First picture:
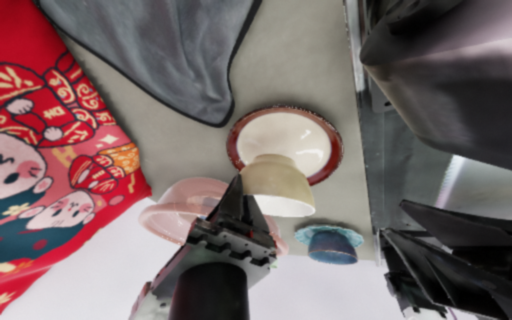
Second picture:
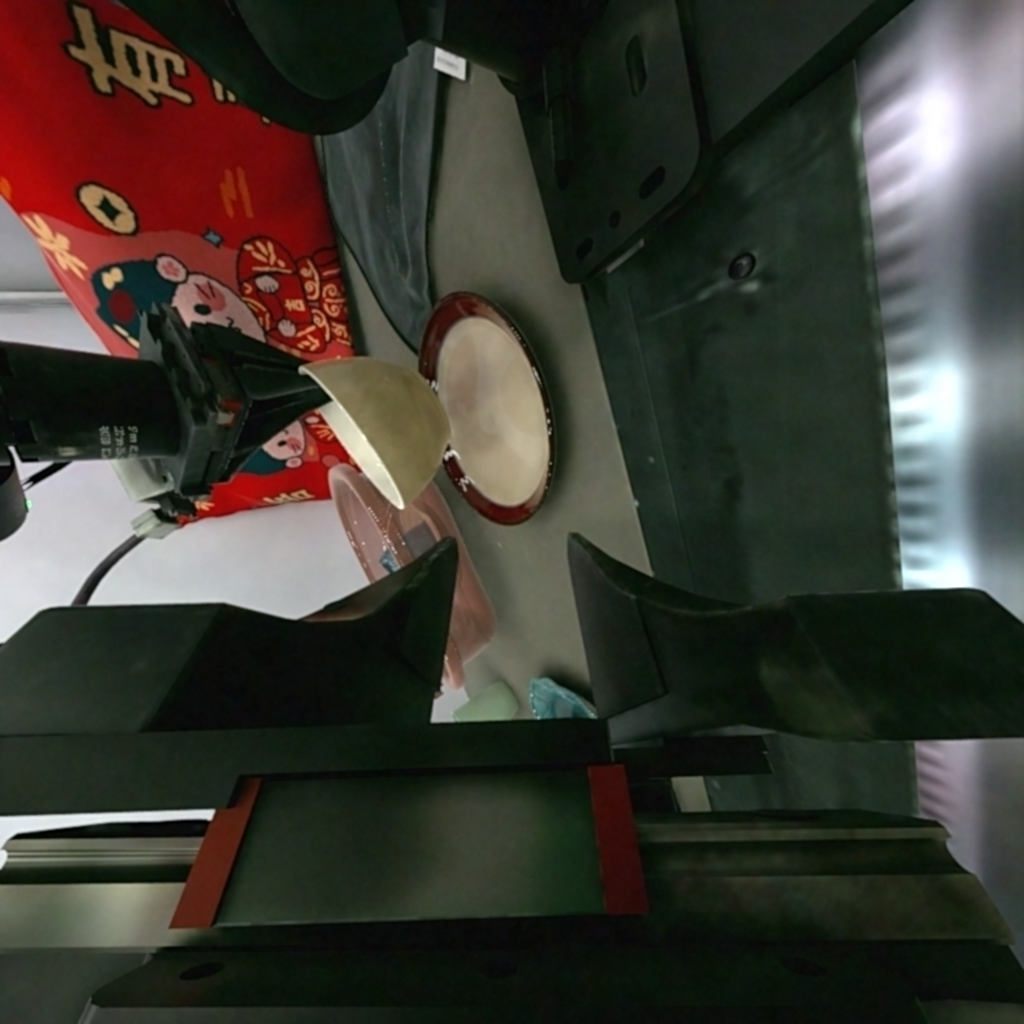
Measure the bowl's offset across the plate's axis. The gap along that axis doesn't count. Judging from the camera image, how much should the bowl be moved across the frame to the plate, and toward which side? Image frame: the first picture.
10.1 mm toward the right

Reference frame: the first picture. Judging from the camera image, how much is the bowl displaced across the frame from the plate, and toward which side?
10.1 mm toward the left

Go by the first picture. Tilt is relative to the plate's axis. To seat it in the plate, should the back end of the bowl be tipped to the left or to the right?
left

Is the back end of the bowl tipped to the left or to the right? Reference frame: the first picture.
right

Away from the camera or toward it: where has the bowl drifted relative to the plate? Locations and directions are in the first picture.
Toward it

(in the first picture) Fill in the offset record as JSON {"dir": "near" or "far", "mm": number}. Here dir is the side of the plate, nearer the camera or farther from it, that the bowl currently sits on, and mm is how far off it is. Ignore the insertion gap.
{"dir": "near", "mm": 23.0}

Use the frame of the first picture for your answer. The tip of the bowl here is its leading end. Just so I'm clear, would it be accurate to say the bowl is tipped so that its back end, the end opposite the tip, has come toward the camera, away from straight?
No
